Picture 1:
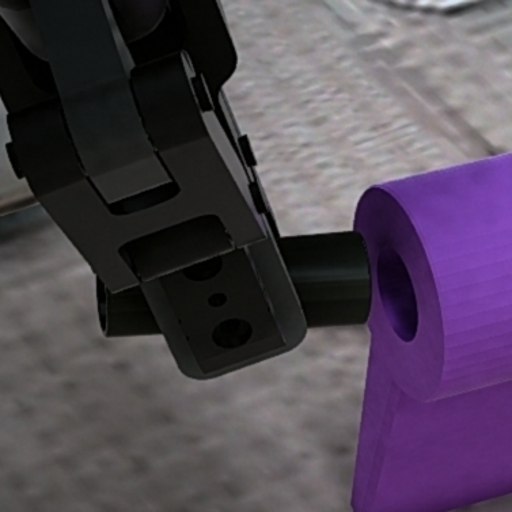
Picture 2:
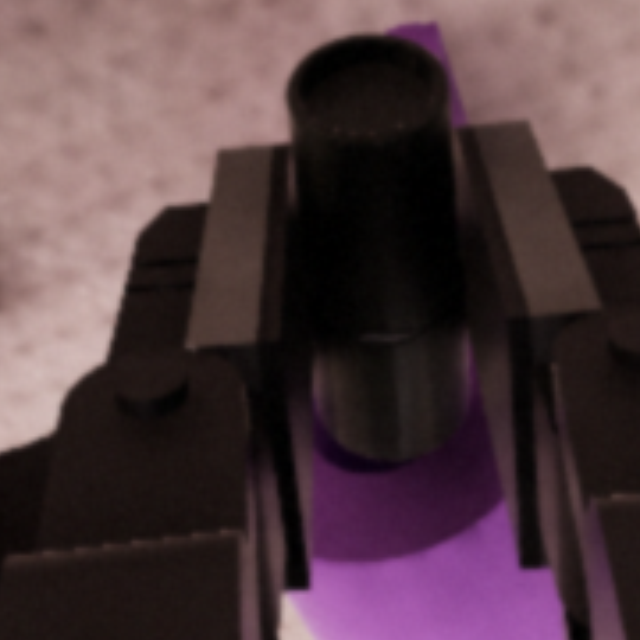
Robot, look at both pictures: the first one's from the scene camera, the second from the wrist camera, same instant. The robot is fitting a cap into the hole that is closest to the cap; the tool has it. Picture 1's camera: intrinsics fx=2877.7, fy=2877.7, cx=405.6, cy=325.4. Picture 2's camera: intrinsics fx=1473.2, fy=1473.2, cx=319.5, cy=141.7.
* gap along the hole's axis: 6 mm
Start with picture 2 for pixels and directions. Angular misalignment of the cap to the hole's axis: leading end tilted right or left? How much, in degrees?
11° left
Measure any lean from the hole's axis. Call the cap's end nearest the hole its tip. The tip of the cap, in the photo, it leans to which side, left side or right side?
left
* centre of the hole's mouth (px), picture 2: (379, 407)
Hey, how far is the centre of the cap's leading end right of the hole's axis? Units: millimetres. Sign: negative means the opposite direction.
2
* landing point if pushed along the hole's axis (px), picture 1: (391, 270)
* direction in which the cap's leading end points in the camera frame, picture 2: [0.08, 0.71, 0.70]
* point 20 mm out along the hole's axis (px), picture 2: (327, 290)
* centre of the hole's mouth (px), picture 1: (397, 294)
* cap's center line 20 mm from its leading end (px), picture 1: (244, 286)
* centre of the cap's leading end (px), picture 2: (392, 396)
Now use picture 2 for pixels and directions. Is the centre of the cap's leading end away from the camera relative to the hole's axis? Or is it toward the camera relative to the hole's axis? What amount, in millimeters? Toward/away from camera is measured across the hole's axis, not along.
4 mm toward
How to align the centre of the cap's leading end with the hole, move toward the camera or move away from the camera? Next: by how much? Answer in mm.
4 mm away
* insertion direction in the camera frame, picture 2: [0.29, 0.70, 0.66]
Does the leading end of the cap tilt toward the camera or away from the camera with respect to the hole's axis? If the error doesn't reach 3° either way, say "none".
away
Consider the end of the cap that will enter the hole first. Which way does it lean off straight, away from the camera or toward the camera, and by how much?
Away from the camera, 5°
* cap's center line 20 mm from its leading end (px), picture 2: (382, 270)
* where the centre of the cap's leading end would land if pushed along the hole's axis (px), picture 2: (406, 426)
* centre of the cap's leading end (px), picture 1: (361, 277)
